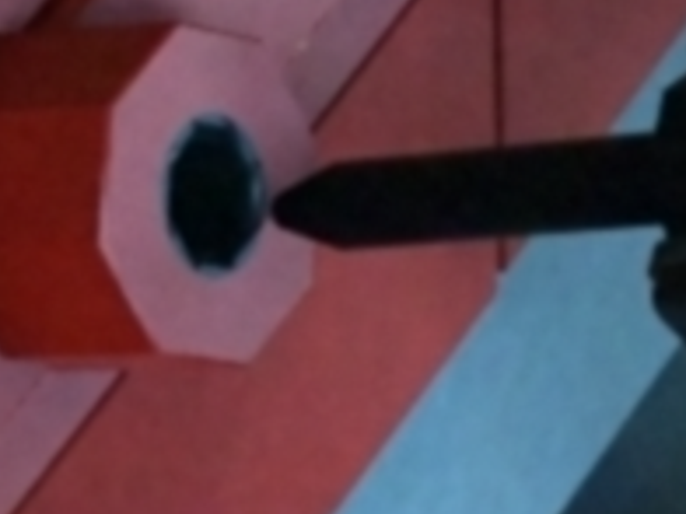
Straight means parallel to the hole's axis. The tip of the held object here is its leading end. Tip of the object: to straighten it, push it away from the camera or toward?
Toward

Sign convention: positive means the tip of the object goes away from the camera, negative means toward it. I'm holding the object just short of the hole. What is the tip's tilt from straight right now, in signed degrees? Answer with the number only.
8

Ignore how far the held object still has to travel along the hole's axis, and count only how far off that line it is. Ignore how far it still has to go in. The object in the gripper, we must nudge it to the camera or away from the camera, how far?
To the camera, 4.3 mm.

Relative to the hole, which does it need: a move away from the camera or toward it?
toward

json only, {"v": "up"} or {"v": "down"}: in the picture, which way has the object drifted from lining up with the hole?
{"v": "down"}

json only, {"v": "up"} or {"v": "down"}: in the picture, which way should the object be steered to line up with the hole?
{"v": "up"}

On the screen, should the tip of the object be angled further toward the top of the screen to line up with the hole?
Yes

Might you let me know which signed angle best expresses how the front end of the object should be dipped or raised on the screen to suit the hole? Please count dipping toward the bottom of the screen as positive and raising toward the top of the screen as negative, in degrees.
-2°

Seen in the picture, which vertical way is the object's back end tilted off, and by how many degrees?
Up, 2°
